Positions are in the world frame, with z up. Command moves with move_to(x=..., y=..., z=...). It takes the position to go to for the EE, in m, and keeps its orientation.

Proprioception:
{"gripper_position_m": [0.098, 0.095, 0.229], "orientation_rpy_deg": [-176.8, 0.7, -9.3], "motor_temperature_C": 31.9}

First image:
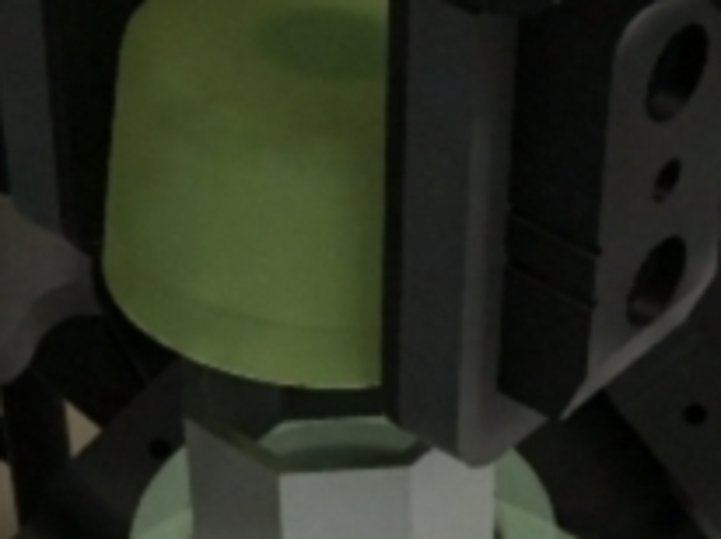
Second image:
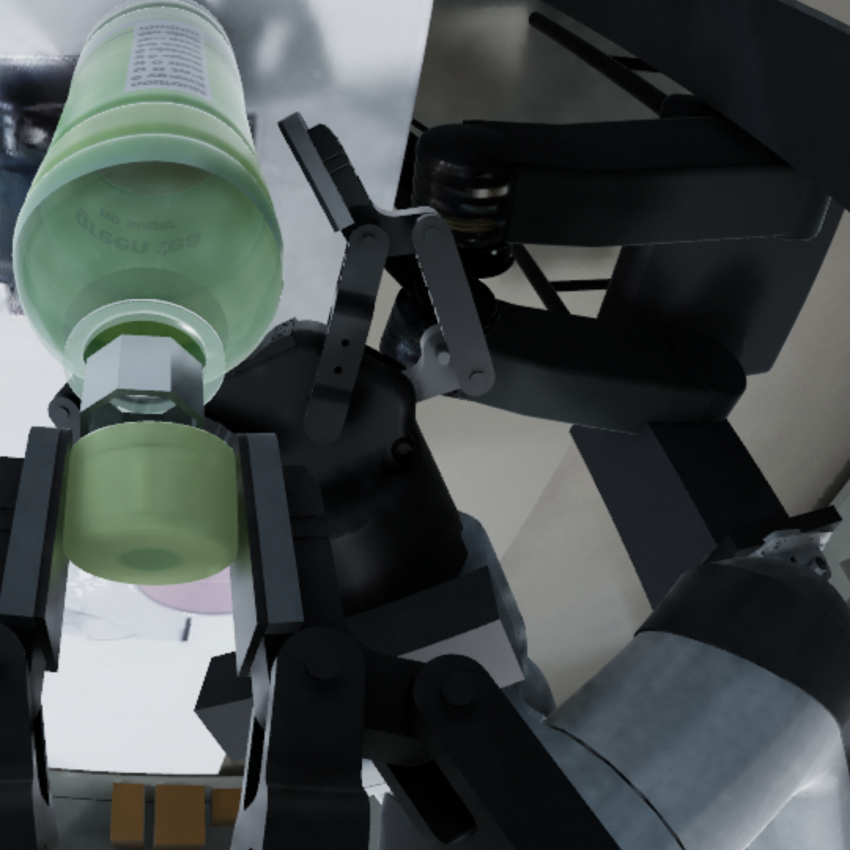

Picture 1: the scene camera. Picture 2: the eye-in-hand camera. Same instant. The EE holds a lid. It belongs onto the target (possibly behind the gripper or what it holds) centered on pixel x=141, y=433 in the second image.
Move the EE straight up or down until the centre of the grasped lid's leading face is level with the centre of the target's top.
move_to(x=0.098, y=0.095, z=0.222)
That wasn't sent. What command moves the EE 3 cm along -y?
move_to(x=0.098, y=0.065, z=0.229)
